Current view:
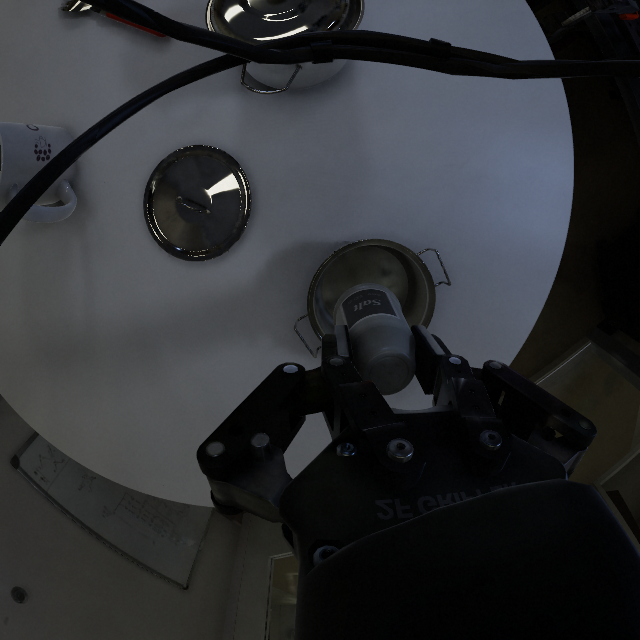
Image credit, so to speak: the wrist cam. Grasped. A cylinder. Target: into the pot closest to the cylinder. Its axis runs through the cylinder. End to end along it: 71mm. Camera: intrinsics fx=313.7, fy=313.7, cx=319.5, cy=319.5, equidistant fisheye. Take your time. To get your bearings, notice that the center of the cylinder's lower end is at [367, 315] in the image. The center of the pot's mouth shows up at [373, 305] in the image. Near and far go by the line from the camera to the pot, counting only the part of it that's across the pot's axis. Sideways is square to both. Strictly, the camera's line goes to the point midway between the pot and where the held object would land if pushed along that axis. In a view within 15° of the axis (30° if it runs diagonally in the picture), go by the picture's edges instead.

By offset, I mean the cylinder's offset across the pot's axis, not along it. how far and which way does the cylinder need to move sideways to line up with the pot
7 mm right
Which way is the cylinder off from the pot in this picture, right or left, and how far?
Left, 7 mm
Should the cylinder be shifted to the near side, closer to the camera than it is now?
No
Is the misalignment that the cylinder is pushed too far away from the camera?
No
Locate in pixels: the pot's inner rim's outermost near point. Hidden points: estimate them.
[348, 247]
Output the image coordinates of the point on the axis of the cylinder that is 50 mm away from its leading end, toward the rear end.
[380, 352]
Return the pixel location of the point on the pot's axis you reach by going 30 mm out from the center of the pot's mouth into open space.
[380, 320]
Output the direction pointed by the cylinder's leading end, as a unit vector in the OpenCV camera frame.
[0.00, -0.39, 0.92]
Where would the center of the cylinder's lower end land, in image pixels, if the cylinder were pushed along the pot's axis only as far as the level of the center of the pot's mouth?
[361, 301]
